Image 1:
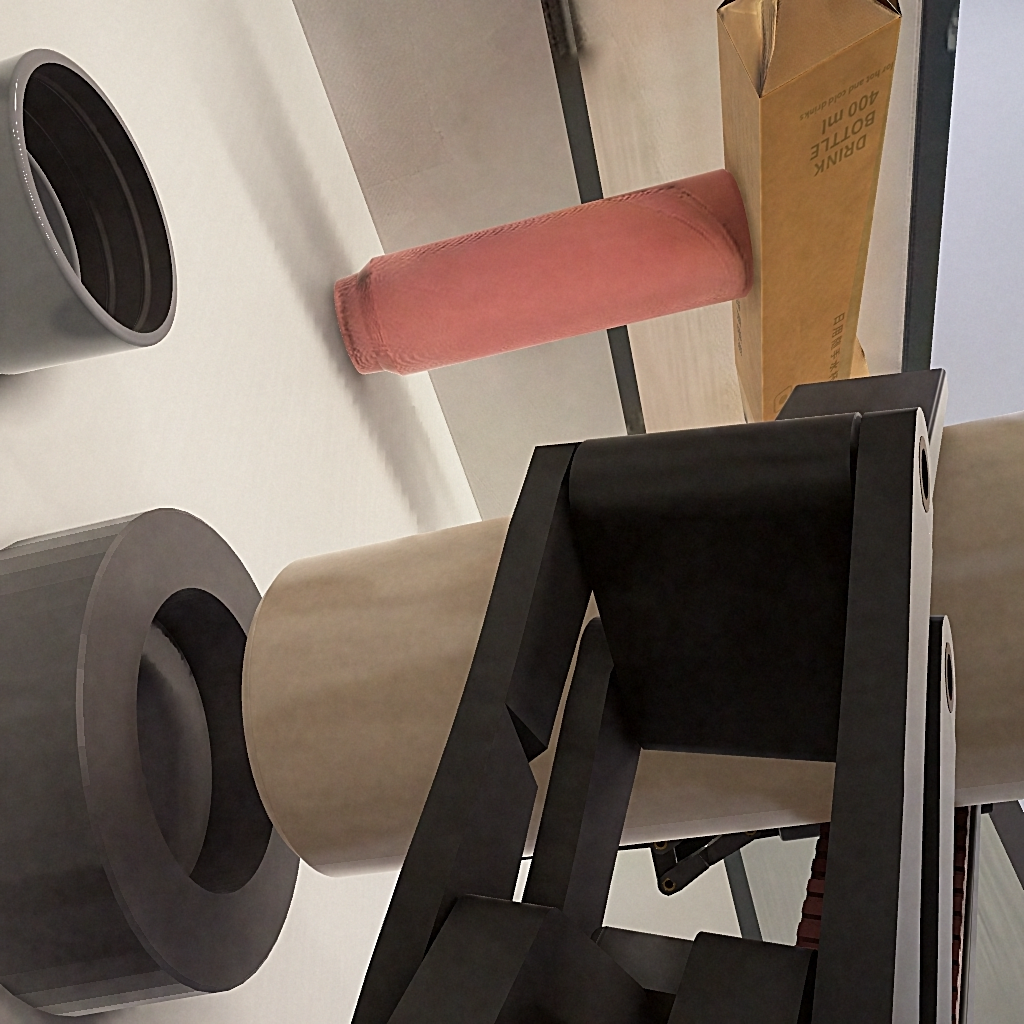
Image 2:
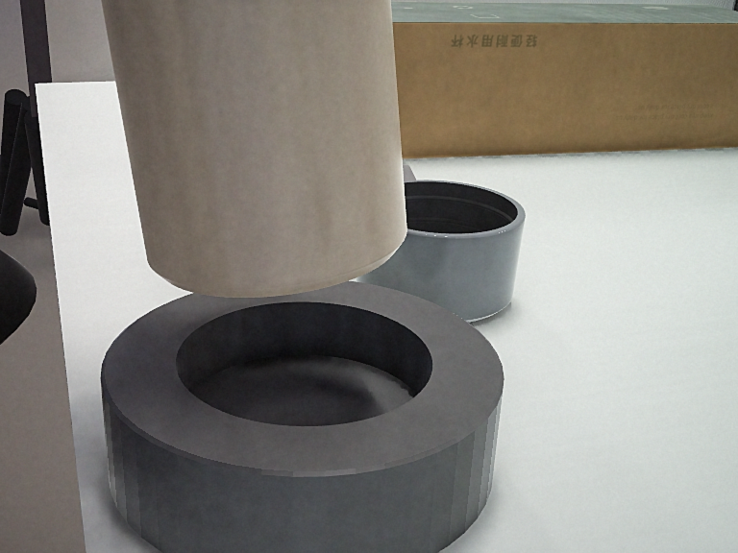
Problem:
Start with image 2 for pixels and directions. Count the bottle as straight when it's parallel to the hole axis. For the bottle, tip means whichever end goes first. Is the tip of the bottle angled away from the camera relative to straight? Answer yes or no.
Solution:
no
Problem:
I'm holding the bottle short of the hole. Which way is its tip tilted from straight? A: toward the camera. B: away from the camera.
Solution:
A
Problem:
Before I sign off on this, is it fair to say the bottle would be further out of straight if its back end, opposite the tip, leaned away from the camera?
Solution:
Yes
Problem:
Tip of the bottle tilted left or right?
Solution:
Right
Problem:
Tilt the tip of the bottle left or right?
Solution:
Left
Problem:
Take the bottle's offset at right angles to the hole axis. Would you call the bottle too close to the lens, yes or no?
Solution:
No
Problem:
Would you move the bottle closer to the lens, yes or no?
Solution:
Yes
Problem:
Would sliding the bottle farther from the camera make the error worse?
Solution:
Yes
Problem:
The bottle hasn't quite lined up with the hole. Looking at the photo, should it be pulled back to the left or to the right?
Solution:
It should be pulled back to the right.
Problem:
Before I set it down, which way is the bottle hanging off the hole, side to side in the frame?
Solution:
Left
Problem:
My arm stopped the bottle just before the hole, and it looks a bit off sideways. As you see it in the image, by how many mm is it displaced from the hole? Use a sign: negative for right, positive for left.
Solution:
+6.1 mm
